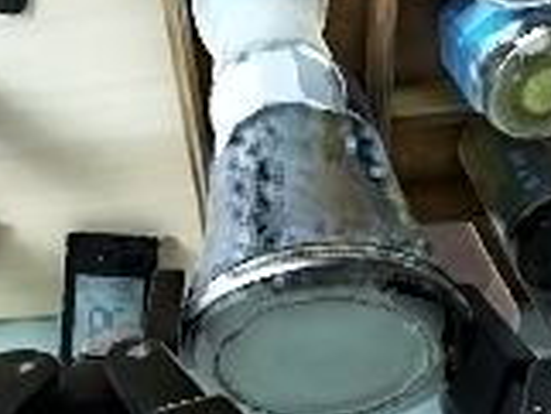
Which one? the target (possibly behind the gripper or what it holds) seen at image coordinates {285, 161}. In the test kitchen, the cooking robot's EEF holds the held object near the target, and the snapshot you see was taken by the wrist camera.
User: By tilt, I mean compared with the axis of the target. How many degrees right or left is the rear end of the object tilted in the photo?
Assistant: 2.2° left.
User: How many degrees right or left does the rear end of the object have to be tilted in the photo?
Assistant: 2.2° right.
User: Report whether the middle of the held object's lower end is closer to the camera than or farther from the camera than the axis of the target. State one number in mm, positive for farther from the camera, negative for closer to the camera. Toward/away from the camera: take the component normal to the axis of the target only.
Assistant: -3.7
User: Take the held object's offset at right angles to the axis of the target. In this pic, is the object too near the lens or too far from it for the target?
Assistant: Too near
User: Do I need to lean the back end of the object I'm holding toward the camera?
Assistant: Yes.
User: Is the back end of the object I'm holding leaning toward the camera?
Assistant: No.
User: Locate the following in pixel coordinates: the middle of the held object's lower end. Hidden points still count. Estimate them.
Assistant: (299, 179)
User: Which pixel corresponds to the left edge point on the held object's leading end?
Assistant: (215, 193)
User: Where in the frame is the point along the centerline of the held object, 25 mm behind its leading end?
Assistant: (306, 244)
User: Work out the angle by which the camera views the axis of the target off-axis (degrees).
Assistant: 30.7
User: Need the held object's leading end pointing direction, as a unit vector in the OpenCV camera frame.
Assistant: [0.04, -0.76, 0.65]
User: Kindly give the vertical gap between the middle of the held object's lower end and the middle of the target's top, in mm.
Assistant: 17.5
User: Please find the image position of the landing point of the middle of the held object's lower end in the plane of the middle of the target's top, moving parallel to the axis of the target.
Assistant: (293, 148)
